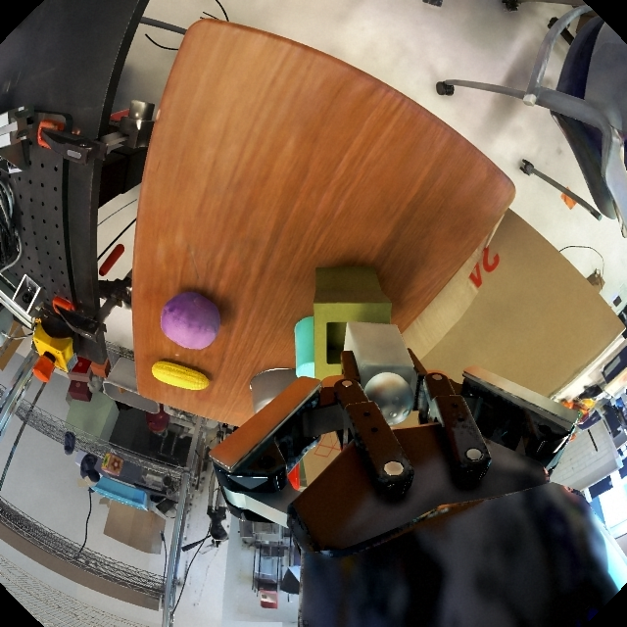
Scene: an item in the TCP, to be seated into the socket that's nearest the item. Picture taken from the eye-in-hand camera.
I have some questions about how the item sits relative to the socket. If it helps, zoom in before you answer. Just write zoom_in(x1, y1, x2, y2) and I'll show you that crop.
zoom_in(270, 270, 460, 460)
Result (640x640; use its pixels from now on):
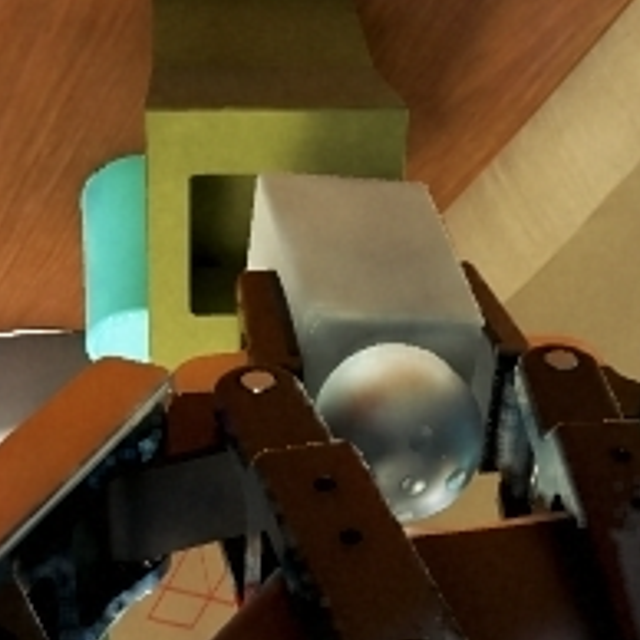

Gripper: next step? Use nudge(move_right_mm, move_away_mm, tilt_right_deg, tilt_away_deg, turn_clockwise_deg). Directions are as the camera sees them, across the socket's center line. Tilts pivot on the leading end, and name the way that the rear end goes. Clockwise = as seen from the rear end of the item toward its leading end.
nudge(-13.8, 5.6, -1, -1, -5)

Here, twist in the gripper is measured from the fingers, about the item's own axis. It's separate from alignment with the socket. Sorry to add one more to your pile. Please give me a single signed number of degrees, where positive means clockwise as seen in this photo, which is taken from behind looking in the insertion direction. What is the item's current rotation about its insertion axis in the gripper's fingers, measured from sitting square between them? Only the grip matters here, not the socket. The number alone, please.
6

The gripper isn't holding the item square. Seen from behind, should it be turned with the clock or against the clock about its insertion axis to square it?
It should be turned against the clock.

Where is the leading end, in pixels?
(332, 255)

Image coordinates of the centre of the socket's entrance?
(265, 246)

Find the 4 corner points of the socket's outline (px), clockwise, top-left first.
(188, 174), (344, 173), (336, 314), (189, 315)

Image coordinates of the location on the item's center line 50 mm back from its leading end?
(376, 378)

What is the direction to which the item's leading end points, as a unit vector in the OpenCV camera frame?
[0.03, -0.29, 0.96]

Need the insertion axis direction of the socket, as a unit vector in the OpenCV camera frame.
[0.05, -0.28, 0.96]

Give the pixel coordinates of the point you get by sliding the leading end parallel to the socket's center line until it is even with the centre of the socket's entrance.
(316, 210)

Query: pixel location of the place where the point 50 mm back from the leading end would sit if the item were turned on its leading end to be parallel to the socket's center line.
(372, 376)
